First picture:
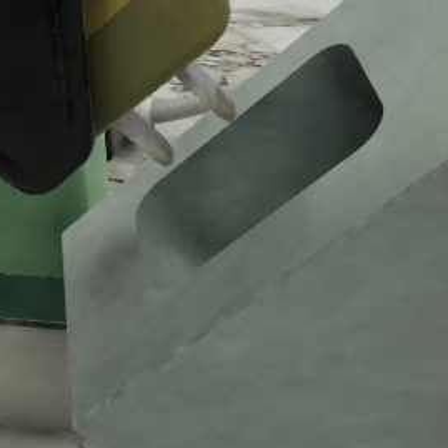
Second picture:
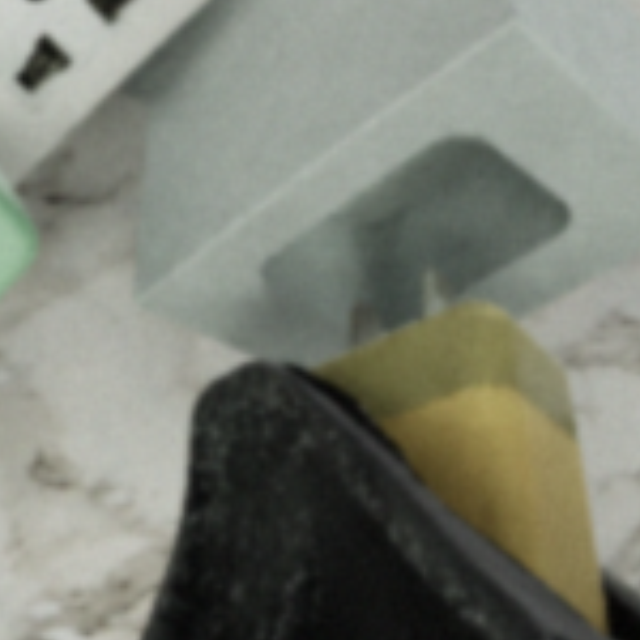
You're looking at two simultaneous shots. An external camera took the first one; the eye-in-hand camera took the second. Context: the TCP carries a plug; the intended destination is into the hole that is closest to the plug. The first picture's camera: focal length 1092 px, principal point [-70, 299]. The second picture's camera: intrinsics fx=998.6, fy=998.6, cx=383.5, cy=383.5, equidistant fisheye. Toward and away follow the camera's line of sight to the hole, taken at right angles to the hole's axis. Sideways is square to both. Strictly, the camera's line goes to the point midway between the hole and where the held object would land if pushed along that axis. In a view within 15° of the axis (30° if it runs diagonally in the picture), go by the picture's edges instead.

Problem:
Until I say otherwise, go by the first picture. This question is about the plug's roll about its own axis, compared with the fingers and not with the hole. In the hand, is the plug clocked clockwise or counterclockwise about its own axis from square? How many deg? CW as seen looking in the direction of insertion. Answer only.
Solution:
Clockwise, 8°

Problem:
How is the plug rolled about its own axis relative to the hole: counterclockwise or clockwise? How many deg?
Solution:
Clockwise, 8°

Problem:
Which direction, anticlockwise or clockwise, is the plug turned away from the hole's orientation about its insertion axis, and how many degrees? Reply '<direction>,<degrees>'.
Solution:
clockwise,8

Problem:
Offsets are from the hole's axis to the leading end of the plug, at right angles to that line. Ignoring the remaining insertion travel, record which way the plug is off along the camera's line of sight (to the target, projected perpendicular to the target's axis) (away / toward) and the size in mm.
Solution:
Away, 3 mm

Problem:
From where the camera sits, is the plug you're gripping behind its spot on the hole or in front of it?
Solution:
Behind

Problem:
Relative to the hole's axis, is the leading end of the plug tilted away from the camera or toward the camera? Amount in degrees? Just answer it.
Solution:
Toward, 2°

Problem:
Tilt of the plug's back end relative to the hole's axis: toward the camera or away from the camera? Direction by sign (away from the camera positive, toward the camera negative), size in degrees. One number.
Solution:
2
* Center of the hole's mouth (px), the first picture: [245, 168]
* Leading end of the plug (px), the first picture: [201, 136]
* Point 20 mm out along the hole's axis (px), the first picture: [162, 90]
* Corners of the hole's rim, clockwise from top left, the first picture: [132, 202], [342, 32], [393, 123], [148, 305]
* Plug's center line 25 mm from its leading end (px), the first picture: [91, 37]
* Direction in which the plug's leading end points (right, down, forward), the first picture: [0.76, 0.56, 0.34]
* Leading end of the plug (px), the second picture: [398, 289]
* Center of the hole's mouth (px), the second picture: [413, 246]
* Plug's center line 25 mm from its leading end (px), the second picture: [410, 436]
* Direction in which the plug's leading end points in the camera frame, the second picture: [-0.05, -0.85, 0.52]
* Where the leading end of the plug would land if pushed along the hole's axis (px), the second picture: [394, 245]
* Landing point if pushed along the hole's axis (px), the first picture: [234, 167]

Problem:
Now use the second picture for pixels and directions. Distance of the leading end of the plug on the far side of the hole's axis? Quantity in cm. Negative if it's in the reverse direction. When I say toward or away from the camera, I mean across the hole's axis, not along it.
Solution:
-0.1

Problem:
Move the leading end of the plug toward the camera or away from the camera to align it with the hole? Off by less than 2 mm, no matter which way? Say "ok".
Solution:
ok
